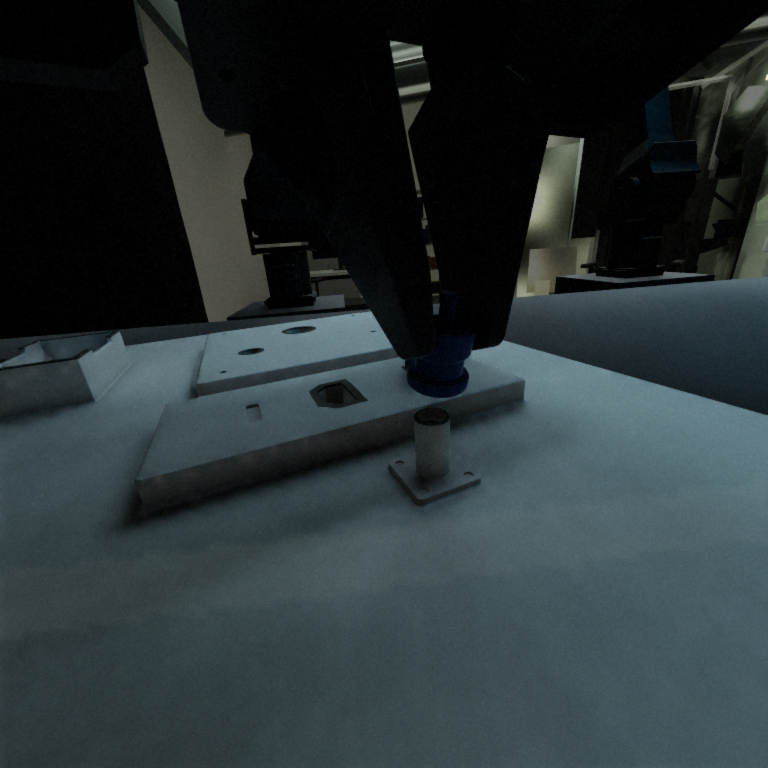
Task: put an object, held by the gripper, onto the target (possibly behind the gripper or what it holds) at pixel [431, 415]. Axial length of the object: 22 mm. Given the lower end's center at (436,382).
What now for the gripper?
Tilt the object's back end 7.3 deg left and 9.1 deg to the far side, pivoting on its lower end. Move the object 1 mm left and 5 mm to the near side. Then guide it straight on.

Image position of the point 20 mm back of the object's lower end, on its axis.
(447,301)

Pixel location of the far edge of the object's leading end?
(436,368)

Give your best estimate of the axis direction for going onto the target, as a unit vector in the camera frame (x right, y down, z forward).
[0.07, 0.93, 0.37]

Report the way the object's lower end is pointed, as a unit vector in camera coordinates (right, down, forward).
[-0.04, 0.85, 0.52]

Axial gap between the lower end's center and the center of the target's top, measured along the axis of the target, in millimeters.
6 mm

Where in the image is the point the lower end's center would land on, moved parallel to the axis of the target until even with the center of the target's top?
(436,405)

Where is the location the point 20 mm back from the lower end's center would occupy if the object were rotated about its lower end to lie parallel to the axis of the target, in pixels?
(435,298)
